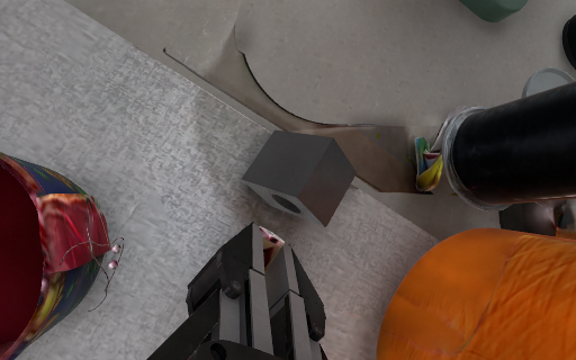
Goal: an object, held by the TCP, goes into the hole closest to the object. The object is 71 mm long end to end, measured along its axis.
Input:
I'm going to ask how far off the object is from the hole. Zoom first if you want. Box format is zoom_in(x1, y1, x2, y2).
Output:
zoom_in(210, 150, 330, 270)
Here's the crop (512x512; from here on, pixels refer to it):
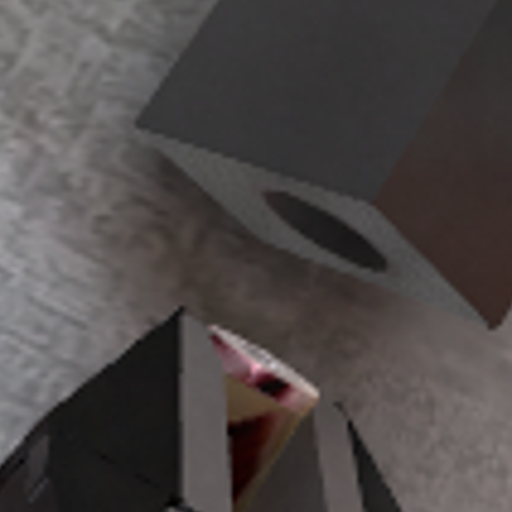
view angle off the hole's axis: 77.7 degrees
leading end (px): [262, 356]
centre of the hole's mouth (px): [324, 230]
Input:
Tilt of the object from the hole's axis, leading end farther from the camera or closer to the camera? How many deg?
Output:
closer, 11.4 degrees
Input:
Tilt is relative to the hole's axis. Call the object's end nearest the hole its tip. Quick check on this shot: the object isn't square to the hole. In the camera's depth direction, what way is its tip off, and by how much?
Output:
Toward the camera, 11.4°
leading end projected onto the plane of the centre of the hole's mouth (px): [338, 232]
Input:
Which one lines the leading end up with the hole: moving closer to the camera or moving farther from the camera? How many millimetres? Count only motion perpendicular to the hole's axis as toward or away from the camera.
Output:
Can't tell exactly from this view: somewhere between 4.0 mm closer and 9.0 mm farther. I'd look again from closer, or from another side.
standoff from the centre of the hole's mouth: 19.0 mm
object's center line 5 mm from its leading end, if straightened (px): [241, 389]
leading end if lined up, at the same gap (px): [248, 351]
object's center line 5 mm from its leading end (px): [241, 389]
